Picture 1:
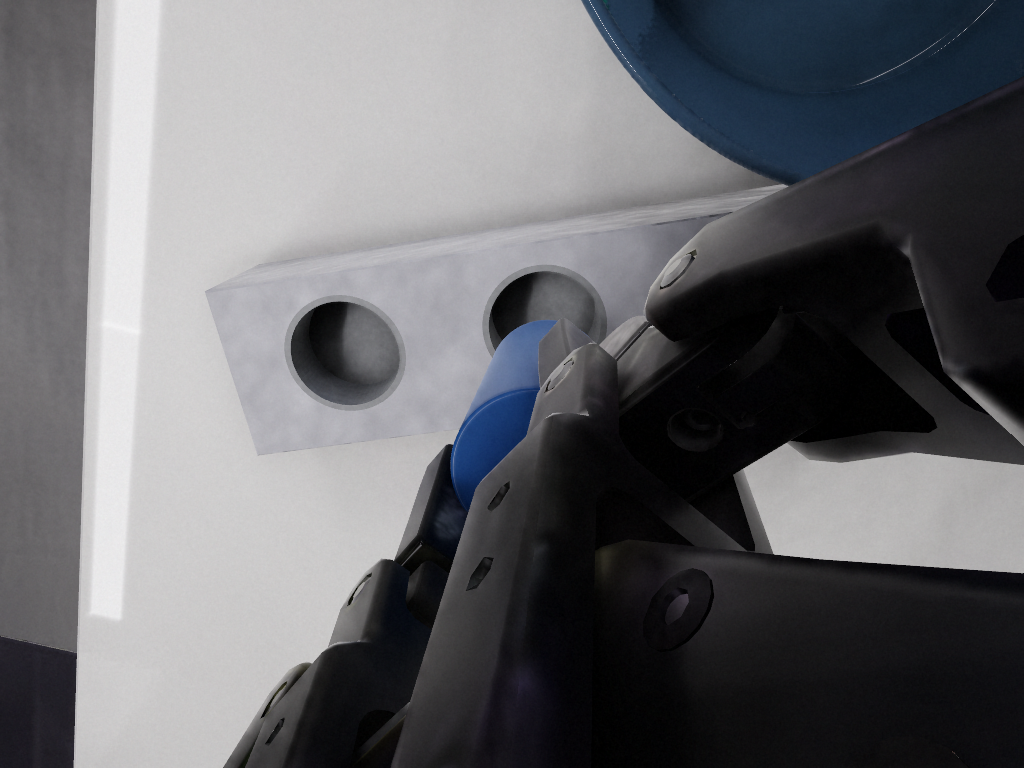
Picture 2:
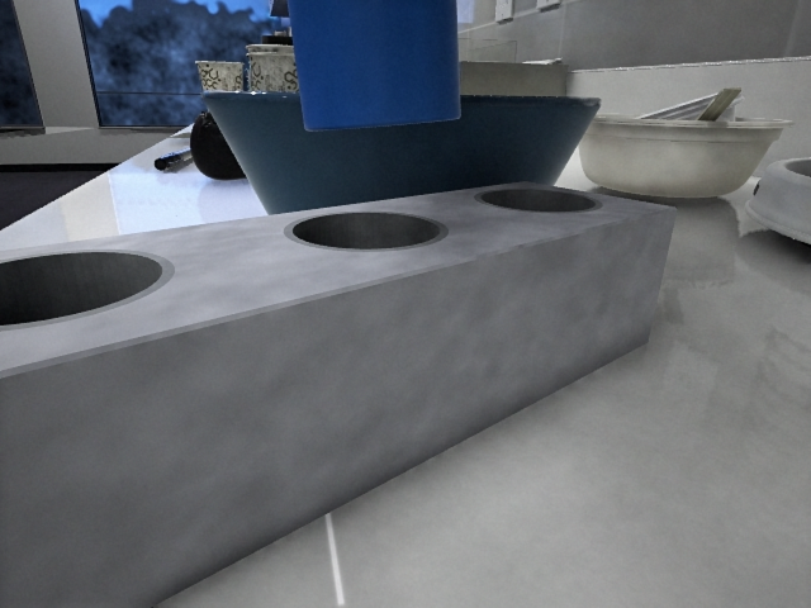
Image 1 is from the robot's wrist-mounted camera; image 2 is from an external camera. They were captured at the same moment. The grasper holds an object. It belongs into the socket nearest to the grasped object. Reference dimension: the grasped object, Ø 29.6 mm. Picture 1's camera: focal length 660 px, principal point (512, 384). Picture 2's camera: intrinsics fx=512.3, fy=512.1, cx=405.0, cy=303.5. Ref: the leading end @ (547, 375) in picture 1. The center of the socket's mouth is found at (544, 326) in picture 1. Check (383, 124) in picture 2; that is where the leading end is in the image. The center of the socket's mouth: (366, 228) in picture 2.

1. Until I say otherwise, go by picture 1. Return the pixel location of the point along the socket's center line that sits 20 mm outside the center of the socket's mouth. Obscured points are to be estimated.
(546, 348)
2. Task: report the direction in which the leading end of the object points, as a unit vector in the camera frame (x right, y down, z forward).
[0.08, -0.28, 0.96]
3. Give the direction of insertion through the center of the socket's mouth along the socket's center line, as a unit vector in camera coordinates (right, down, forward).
[0.02, -0.36, 0.93]
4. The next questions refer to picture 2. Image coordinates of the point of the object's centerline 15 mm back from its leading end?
(375, 37)
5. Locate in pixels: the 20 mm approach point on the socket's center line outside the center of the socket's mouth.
(365, 131)
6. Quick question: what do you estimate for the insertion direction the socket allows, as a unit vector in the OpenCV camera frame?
[-0.02, 0.92, 0.38]
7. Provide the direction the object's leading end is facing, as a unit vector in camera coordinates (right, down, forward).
[0.08, 0.93, 0.35]
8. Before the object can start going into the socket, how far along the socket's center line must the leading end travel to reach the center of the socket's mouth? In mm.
21.7 mm
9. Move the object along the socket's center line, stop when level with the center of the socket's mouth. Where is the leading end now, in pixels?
(382, 235)
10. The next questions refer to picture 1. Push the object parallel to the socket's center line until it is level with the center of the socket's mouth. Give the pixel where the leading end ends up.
(545, 349)
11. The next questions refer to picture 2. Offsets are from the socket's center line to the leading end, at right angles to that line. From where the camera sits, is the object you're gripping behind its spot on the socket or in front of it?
In front
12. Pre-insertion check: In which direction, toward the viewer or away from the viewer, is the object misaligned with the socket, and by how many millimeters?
Toward the viewer, 6.0 mm
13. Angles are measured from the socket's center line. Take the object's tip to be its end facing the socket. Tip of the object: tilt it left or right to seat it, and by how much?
Left by 5°
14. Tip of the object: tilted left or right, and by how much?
Right by 5°
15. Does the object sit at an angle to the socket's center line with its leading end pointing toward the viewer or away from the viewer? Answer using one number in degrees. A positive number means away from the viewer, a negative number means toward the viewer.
-2
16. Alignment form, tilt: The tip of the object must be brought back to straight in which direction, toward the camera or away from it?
The tip must be brought back 2° away from the camera.
